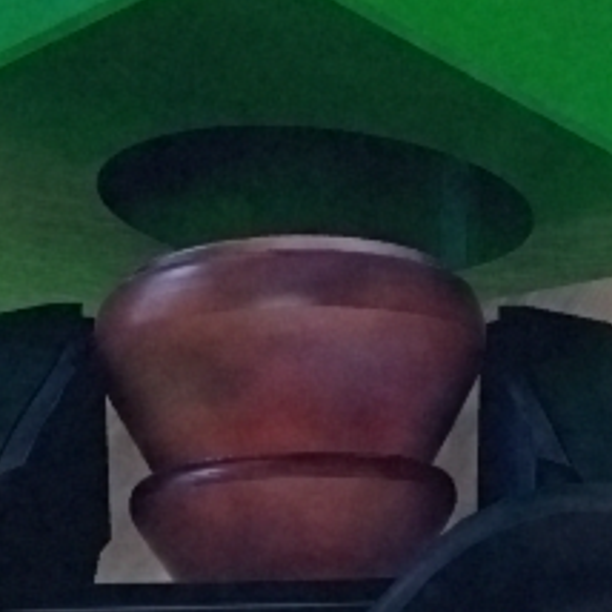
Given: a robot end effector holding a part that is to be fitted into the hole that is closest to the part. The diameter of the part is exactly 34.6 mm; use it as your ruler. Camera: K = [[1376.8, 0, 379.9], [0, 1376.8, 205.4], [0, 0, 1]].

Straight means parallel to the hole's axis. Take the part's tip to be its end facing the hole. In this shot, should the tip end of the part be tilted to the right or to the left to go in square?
It should be tilted to the right.

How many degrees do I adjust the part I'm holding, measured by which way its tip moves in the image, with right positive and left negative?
7°

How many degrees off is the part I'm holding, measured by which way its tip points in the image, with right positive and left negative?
-7°

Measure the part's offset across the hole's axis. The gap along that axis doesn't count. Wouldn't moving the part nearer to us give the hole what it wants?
Yes

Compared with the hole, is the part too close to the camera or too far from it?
Too far

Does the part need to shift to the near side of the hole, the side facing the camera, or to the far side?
near

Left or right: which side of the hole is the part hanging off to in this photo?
left

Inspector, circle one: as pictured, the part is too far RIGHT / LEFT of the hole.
Left

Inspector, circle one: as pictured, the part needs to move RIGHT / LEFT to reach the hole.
Right
